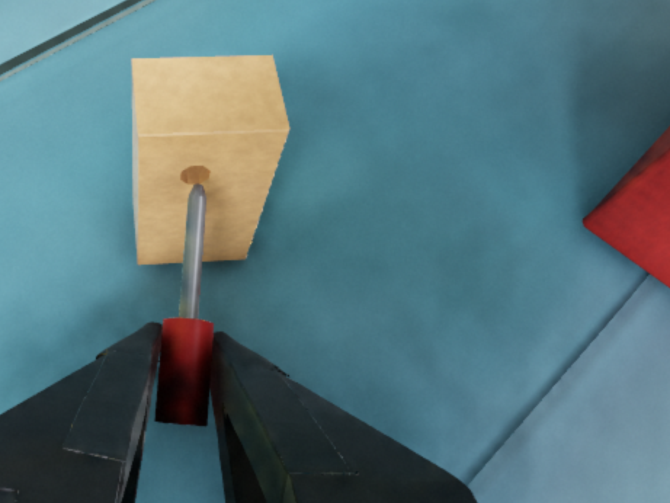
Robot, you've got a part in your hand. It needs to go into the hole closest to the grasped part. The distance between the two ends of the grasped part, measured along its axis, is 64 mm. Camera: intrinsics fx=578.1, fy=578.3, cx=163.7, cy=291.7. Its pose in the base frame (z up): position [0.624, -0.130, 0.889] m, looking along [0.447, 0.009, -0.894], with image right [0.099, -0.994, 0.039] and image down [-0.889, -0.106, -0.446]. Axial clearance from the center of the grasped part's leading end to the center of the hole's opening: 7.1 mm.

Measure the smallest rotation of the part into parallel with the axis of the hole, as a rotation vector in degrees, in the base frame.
[-3, 15, 9]
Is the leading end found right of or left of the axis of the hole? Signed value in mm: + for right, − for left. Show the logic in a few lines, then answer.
Leading end at x=198, y=184, hole at x=195, y=175
Gap along the axis ≈ 7.1 mm
Pushed straight in, it lands at x=195, y=164
Its miss has a component of 1.7 px right
Scale that way ≈ 3.55 px/mm
Offset = 1.7 / 3.55 = 0.5 mm
So: 0.5
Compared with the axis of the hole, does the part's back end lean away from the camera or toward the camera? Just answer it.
away
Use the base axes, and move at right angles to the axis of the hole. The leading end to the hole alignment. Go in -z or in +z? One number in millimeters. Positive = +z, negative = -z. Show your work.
Move right ≈ -0.5 mm, along [0.18, -0.97, 0.17]
Move away from the camera ≈ 4.8 mm, along [0.03, -0.17, -0.99]
z: -0.5 × 0.17 + 4.8 × -0.99 = -4.8 mm
So: -4.8
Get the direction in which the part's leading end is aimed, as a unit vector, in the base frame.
[0.97, 0.02, 0.26]
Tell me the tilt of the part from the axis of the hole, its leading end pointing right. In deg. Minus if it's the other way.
11
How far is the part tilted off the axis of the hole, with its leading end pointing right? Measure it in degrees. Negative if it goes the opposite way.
11
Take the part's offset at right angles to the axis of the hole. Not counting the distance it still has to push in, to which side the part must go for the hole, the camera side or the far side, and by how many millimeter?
To the far side, 4.8 mm.
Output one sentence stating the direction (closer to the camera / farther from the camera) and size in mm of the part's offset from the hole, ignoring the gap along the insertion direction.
The part is 4.8 mm closer to the camera.
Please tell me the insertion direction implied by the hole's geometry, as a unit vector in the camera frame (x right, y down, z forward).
[-0.08, -0.89, 0.44]
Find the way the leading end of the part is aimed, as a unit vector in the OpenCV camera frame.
[0.08, -0.98, 0.20]
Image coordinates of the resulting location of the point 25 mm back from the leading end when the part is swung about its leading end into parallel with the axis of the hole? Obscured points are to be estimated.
x=209, y=264
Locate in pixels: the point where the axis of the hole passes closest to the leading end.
x=197, y=195
